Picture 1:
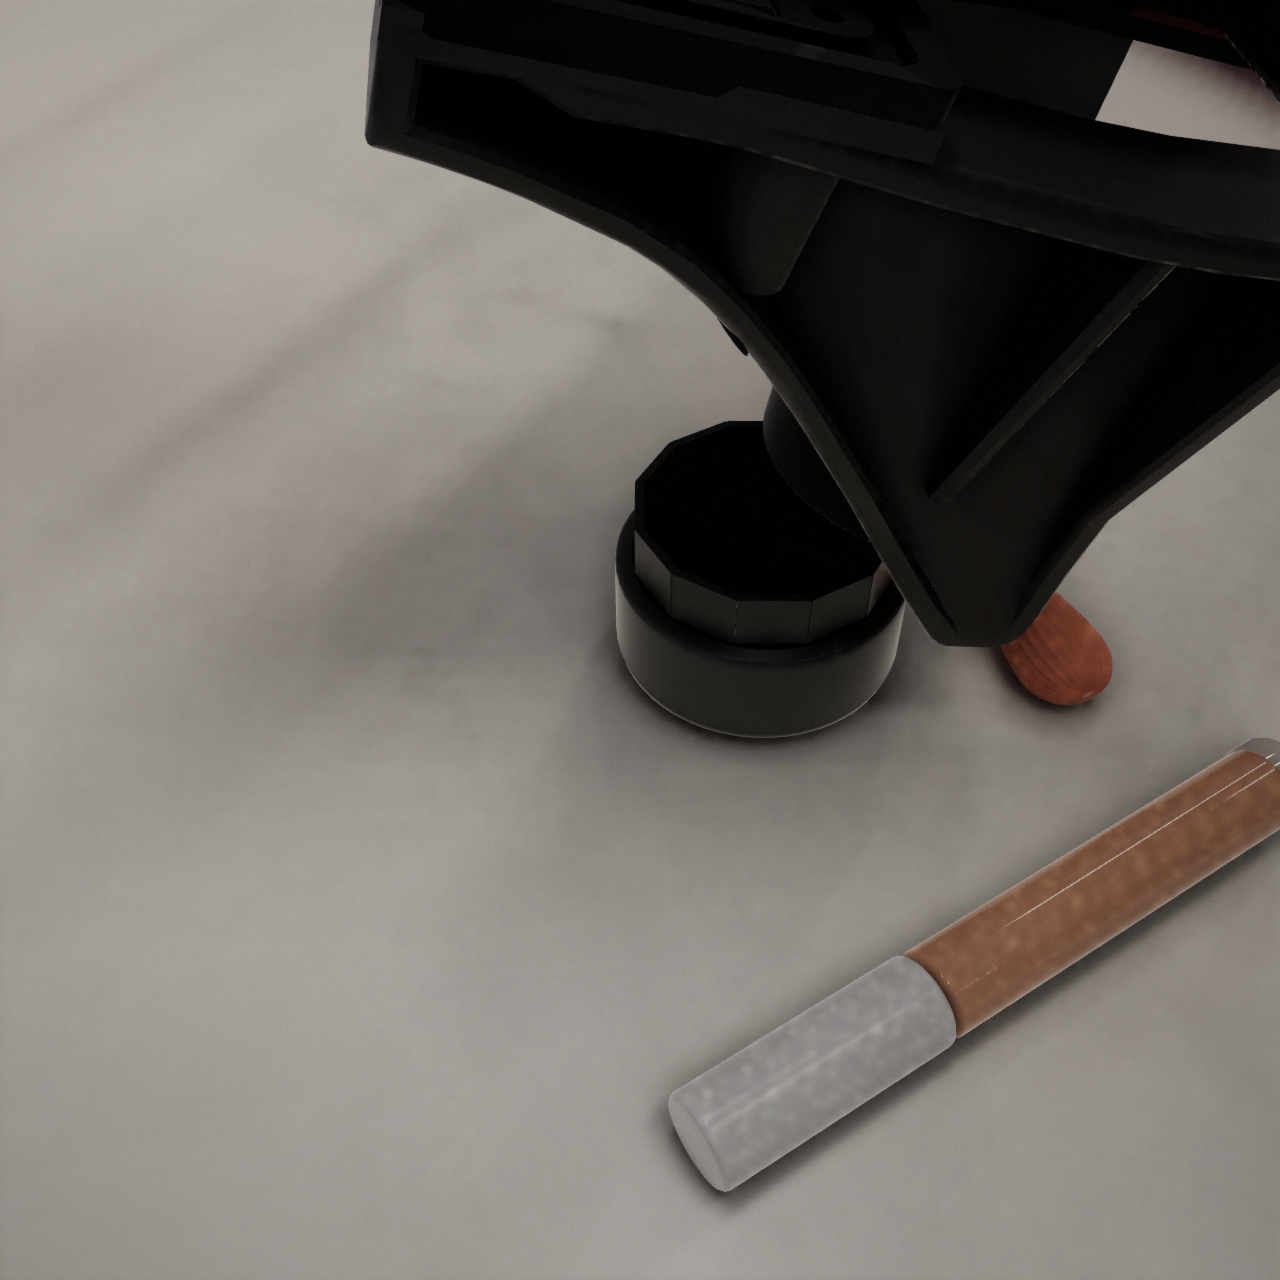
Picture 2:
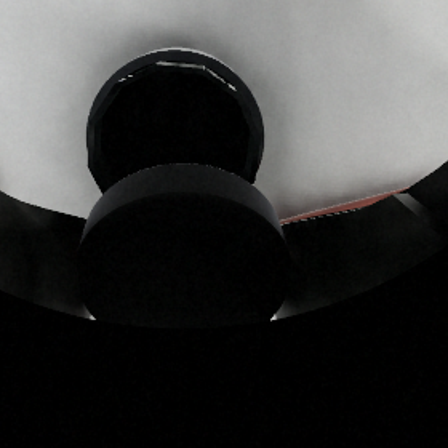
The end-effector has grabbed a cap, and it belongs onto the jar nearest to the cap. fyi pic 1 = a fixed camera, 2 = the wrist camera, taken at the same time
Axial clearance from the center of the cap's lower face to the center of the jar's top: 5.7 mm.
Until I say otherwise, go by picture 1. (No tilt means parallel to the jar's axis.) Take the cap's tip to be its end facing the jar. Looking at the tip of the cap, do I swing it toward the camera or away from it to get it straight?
Away
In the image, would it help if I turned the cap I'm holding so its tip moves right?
Yes
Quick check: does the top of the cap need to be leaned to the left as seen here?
Yes.
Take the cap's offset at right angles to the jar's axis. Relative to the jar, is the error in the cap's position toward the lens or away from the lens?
Away from the lens
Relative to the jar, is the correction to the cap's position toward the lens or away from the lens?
Toward the lens
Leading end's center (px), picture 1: (914, 458)
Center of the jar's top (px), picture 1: (767, 505)
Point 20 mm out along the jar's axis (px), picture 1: (776, 401)
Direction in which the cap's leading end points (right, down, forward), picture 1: [-0.19, 0.69, 0.70]
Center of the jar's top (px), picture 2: (172, 153)
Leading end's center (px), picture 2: (183, 250)
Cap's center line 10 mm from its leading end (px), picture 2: (183, 278)
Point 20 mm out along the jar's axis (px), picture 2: (168, 180)
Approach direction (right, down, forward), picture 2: [0.00, -0.21, 0.98]
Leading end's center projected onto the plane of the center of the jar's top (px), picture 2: (183, 239)
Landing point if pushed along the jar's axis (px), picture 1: (908, 486)
